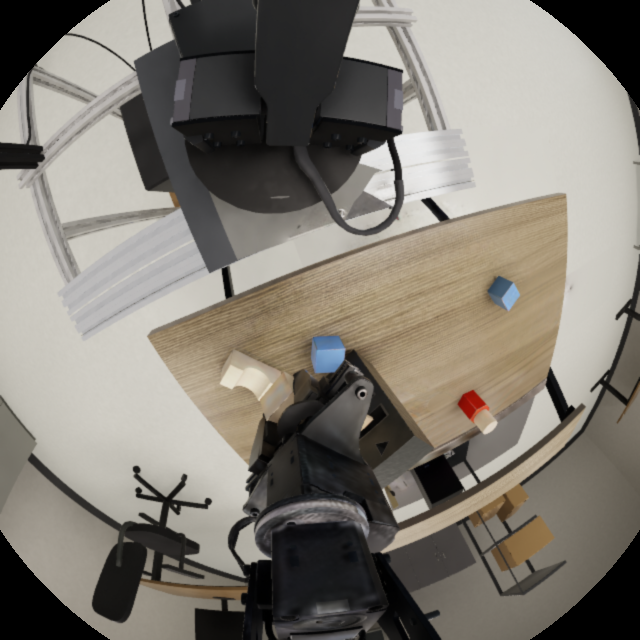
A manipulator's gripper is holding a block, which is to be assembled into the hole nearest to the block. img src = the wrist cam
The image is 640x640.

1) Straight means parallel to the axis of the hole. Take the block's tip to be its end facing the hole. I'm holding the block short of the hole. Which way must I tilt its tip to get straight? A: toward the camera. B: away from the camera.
A

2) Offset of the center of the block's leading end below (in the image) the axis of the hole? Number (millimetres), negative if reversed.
8

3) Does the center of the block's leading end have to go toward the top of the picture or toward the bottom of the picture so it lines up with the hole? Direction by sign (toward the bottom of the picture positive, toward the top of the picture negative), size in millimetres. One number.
-8

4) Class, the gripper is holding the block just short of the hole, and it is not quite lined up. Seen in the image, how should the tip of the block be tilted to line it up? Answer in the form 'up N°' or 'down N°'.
down 7°

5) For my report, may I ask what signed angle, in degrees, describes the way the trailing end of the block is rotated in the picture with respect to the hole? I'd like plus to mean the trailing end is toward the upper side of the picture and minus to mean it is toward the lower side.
-7°

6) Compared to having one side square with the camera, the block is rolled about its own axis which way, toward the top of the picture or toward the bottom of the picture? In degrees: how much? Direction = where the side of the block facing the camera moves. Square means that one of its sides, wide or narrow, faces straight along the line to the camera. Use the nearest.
34 degrees down

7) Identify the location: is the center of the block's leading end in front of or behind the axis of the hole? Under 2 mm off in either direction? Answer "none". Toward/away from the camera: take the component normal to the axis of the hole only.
none

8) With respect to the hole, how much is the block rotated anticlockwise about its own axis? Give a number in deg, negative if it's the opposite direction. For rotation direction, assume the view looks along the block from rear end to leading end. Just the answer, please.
0

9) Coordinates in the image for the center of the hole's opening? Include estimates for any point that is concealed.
[368, 423]

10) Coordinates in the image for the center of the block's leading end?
[361, 429]

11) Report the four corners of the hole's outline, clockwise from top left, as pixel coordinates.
[352, 429], [379, 405], [386, 415], [357, 441]

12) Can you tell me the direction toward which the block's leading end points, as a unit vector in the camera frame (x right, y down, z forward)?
[0.71, 0.48, 0.51]

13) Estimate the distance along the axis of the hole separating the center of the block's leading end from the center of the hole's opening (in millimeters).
5

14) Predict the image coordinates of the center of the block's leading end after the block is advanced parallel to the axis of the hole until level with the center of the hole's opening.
[365, 431]

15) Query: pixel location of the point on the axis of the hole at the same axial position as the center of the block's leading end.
[365, 421]

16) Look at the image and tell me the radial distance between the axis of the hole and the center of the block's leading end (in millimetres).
8

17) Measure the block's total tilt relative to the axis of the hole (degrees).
9
